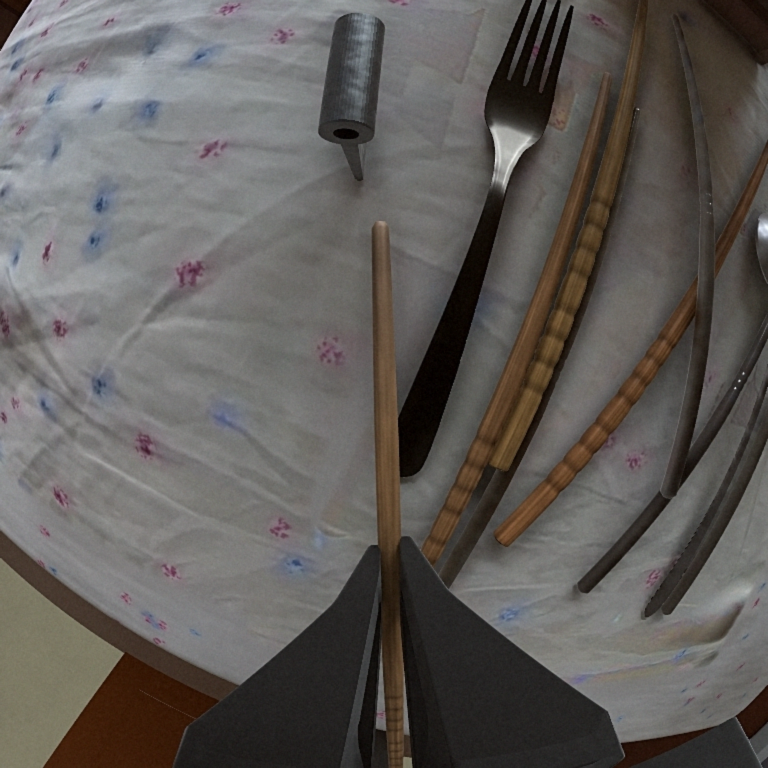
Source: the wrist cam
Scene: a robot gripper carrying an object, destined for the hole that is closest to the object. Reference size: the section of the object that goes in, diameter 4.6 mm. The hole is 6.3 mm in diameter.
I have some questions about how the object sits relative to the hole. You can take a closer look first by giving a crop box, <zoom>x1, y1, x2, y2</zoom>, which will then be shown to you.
<zoom>240, 90, 530, 380</zoom>
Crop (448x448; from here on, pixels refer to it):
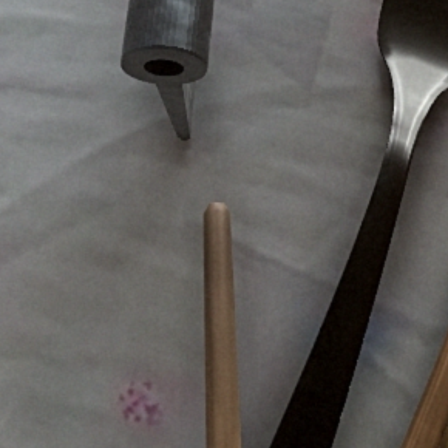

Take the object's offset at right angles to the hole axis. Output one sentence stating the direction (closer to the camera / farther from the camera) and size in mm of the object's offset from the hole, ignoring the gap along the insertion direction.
The object is 3.4 mm closer to the camera.

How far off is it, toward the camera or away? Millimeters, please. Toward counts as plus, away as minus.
+3.4 mm

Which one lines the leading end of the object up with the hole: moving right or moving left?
left

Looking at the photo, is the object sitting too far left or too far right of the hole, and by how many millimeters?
Too far right, 9.7 mm

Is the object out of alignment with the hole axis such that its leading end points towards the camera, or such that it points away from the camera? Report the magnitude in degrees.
towards, 1 degree

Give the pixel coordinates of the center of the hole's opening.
(163, 68)

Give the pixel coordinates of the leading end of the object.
(216, 204)

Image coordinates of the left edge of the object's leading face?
(202, 204)

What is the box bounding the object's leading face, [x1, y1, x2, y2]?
[202, 201, 229, 206]

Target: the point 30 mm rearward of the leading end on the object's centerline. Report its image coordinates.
(222, 408)

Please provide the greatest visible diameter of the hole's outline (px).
40 px

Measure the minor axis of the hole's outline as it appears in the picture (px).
16 px

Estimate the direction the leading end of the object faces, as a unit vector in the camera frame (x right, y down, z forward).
[-0.03, -0.98, -0.20]

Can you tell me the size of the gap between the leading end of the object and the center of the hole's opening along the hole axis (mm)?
23.2 mm

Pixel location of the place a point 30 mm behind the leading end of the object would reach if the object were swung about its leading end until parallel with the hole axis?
(201, 408)

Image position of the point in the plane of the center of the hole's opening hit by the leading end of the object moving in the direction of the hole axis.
(227, 63)

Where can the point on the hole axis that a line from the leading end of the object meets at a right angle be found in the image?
(150, 204)
